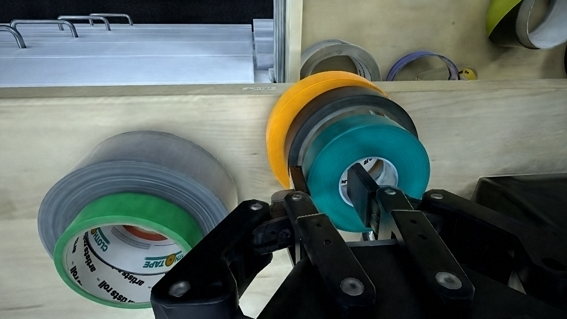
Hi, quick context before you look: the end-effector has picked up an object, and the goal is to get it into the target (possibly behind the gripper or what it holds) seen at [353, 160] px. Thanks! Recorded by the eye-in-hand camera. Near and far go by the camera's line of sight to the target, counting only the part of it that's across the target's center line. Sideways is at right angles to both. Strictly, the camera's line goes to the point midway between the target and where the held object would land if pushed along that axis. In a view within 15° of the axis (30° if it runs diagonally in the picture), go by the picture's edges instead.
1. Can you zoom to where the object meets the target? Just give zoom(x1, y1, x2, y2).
zoom(260, 10, 460, 210)
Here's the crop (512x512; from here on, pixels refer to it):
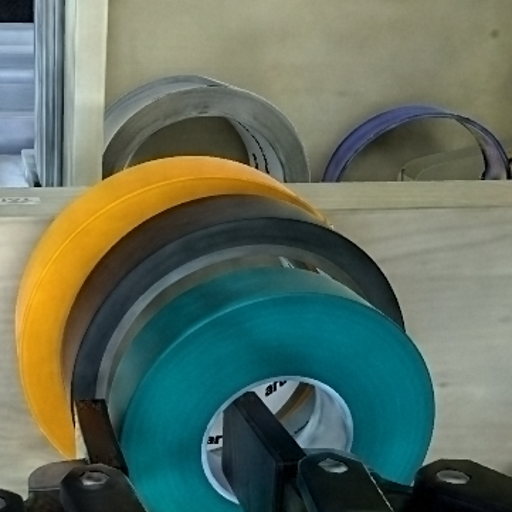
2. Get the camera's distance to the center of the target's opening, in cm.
20.6 cm
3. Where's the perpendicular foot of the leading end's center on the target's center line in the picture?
(260, 419)
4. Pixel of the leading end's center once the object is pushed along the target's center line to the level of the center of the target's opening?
(230, 372)
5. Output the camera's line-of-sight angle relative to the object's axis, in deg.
33°
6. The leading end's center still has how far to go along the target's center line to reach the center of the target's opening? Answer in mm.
17.3 mm
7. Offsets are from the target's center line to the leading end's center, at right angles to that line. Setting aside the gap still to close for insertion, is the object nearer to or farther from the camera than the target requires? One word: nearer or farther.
nearer
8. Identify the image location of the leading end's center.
(251, 405)
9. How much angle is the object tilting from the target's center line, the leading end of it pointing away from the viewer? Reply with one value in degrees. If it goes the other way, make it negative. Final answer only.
+4
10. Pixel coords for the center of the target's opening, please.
(238, 386)
